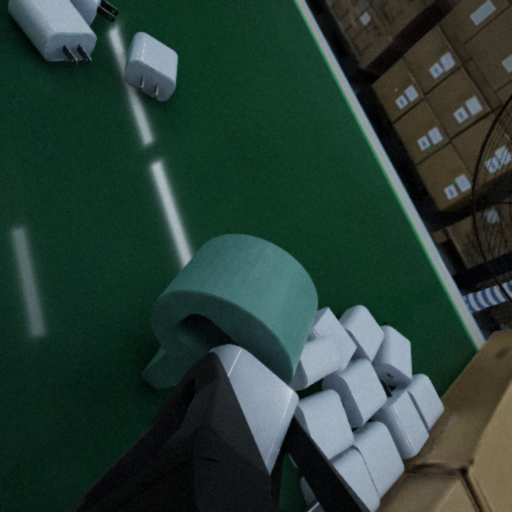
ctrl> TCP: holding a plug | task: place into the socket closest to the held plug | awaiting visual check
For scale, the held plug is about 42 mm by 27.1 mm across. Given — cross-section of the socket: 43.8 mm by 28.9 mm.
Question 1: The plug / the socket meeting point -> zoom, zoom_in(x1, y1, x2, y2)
zoom_in(110, 200, 420, 510)
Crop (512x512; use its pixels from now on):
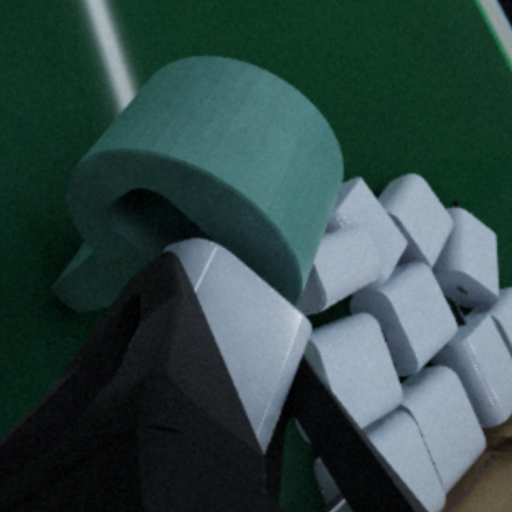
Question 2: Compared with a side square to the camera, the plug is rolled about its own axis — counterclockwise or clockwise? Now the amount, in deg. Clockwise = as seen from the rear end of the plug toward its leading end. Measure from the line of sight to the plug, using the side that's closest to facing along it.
clockwise, 29°
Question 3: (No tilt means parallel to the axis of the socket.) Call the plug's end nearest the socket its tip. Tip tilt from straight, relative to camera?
8° toward the camera.
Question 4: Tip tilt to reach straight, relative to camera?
8° away from the camera.
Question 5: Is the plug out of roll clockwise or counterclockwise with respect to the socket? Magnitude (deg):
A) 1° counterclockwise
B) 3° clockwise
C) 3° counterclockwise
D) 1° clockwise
B
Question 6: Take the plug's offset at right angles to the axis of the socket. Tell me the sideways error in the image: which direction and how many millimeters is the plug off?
Right, 19.4 mm
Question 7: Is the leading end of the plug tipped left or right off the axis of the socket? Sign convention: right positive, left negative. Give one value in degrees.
1
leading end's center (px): [238, 287]
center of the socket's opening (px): [177, 248]
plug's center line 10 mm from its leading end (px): [221, 321]
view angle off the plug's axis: 68°
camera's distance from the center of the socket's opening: 17.4 cm
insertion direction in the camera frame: [0.37, -0.59, 0.72]
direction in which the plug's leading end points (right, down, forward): [0.42, -0.67, 0.61]
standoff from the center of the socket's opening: 0.0040 m
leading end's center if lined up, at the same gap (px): [170, 260]
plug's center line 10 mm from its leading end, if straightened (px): [223, 319]
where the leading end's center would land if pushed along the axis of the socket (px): [244, 274]
